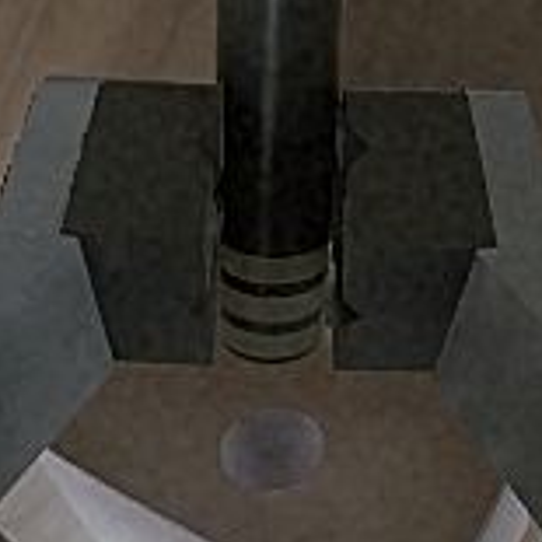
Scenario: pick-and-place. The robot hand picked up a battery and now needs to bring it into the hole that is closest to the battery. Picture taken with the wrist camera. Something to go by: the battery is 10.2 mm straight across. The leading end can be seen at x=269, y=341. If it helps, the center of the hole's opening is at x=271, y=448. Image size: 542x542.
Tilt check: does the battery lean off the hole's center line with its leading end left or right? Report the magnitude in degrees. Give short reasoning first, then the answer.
Leading end at x=269, y=341
30 mm back along its center line: x=278, y=41
If it were straight, that would be at x=199, y=77
The difference has a component of 90.1 px right
At about 12.94 px/mm, that's 90.1 / 12.94 = 7.0 mm
Its rear end leans asin(7.0 / 30) = 13° that way, so its leading end points left
Answer: Left, 13 degrees
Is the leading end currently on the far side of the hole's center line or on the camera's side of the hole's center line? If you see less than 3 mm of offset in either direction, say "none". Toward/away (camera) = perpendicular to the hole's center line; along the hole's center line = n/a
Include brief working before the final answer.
Leading end at x=269, y=341, hole at x=271, y=448
Gap along the axis ≈ 15.4 mm
Pushed straight in, it lands at x=294, y=428
Its miss has a component of 12.9 px away from the camera
Scale that way ≈ 7.39 px/mm
Offset = 12.9 / 7.39 = 1.7 mm
Answer: none
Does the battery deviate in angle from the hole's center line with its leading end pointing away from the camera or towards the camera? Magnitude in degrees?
Towards, 9 degrees
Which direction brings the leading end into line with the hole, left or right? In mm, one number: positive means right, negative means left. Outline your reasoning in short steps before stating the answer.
Leading end at x=269, y=341, hole at x=271, y=448
Gap along the axis ≈ 15.4 mm
Pushed straight in, it lands at x=294, y=428
Its miss has a component of 27.4 px right
Scale that way ≈ 9.35 px/mm
Offset = 27.4 / 9.35 = 2.9 mm
Answer: -2.9
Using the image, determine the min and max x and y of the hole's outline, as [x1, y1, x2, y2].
[220, 407, 322, 491]
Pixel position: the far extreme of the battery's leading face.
x=257, y=310
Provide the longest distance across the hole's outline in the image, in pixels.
104 px
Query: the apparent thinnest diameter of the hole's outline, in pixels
82 px
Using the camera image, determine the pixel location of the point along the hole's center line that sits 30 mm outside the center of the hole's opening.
x=209, y=253
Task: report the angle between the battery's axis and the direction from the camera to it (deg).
52 degrees
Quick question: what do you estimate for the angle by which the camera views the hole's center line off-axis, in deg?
34 degrees
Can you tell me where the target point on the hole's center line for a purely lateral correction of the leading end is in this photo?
x=243, y=362
